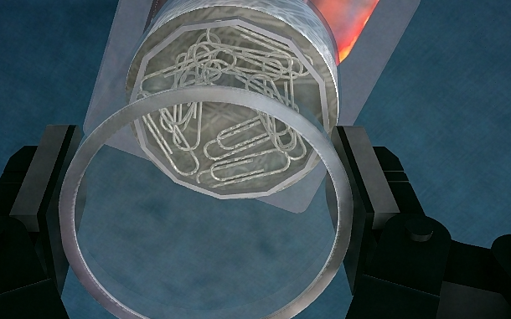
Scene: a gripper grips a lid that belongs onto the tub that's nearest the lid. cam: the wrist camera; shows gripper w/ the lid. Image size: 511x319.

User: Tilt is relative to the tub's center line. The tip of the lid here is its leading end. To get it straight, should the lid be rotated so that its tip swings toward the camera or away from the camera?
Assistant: Toward the camera

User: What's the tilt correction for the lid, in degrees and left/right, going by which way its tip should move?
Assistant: 7° right

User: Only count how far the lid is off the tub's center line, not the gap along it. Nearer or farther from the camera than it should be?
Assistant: farther
